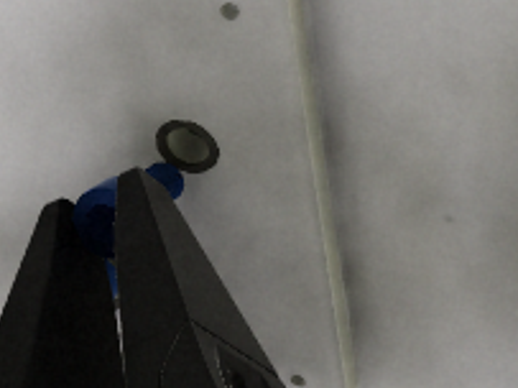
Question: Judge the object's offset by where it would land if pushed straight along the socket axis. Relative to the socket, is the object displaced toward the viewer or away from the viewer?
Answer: Away from the viewer
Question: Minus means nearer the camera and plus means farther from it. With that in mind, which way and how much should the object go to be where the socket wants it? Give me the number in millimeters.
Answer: -9 mm
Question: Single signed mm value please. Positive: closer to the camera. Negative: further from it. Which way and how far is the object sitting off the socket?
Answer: -9
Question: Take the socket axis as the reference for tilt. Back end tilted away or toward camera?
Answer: toward
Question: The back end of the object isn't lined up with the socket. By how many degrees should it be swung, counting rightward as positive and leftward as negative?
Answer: +11.3°
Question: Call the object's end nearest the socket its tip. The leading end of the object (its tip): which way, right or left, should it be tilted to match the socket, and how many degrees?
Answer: Left, 11.3°
